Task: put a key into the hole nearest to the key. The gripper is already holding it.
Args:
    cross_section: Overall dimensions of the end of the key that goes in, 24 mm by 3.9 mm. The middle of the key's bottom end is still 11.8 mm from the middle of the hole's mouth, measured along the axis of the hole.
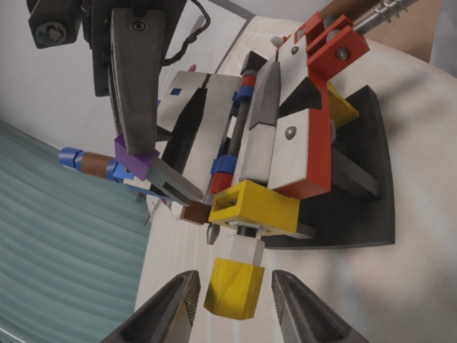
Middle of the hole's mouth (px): x=224, y=202
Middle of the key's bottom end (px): x=195, y=202
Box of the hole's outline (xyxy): [212, 190, 239, 212]
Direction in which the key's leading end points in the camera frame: [0.77, 0.60, 0.21]
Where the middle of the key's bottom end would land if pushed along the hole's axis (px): x=218, y=210
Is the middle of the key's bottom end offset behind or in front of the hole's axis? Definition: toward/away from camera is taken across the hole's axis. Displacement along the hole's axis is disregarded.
Behind
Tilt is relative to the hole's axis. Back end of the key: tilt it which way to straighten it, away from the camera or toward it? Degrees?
Toward the camera, 3.7°
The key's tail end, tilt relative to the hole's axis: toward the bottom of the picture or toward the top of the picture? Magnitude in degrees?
Up, 15.6 degrees
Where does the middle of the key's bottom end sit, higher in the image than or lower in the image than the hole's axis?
Lower
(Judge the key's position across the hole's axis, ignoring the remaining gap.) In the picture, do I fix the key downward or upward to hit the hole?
Fix it upward in the picture.
